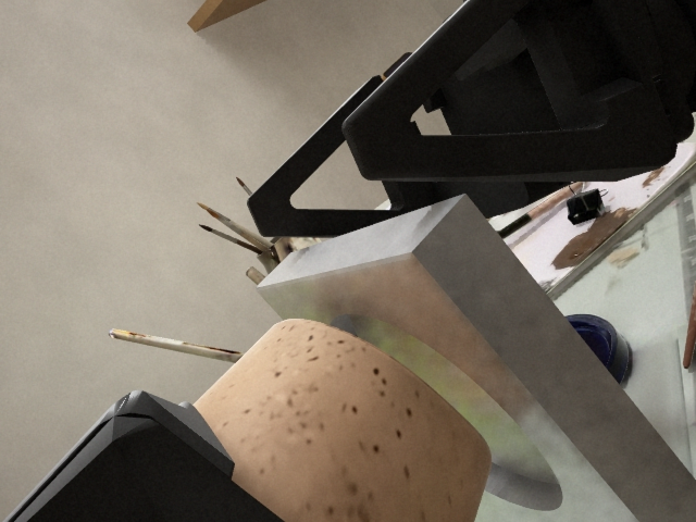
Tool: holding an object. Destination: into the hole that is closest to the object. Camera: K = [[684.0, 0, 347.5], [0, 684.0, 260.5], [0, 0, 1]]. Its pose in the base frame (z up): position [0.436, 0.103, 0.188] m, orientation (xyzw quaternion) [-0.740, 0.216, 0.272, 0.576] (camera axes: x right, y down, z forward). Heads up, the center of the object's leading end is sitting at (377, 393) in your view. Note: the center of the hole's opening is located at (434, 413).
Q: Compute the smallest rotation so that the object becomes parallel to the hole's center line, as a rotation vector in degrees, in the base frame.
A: [-4, 6, -4]
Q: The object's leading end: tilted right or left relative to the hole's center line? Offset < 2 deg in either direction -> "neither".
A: left
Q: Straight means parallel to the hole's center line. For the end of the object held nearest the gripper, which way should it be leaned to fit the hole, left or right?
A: left
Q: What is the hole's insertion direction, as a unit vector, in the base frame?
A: [0.86, 0.51, 0.00]
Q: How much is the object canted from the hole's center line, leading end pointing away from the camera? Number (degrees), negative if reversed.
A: 1
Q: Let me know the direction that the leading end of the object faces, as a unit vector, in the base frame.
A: [0.81, 0.57, 0.12]
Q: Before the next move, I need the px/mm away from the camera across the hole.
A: 1.0
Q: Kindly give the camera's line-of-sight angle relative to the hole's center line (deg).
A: 73 deg
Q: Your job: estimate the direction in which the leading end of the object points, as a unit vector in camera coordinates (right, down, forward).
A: [0.53, -0.74, 0.41]
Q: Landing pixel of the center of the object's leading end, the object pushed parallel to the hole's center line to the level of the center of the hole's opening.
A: (392, 376)
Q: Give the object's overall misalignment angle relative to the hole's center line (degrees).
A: 8 deg
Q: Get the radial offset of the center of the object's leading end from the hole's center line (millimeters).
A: 17.0 mm
